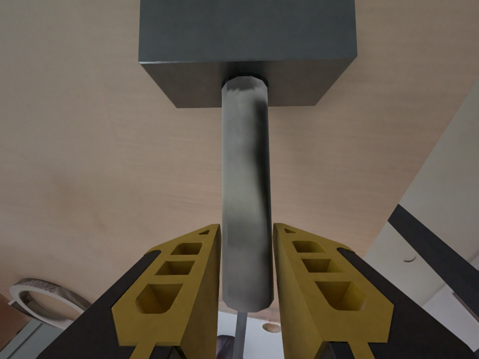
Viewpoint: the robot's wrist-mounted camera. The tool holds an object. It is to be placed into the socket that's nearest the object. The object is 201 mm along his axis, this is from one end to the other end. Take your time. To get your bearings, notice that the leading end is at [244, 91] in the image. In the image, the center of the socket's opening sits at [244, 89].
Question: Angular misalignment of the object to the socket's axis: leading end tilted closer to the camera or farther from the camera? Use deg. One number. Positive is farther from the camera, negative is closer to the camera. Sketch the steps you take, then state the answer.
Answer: If it were straight, the object would be seen about 58° from end-on
It's seen about 56° from end-on
Its tail end leans 58 - 56 = 2° closer to the camera, so its leading end points farther from the camera
Answer: 2
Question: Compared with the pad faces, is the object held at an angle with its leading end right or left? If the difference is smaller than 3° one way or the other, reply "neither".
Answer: neither
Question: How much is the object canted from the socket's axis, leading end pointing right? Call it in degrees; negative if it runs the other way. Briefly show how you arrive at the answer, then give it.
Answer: Leading end at [244, 91]
50 mm back along its center line: [244, 174]
If it were straight, that would be at [245, 175]
The difference has a component of 0.6 px left
At about 1.75 px/mm, that's 0.6 / 1.75 = 0.3 mm
Its tail end leans asin(0.3 / 50) = 0° that way
Answer: 0
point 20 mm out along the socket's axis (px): [245, 122]
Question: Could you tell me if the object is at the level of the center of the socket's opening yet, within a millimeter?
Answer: yes
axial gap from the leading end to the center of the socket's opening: 0.7 mm
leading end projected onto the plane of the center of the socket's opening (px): [244, 90]
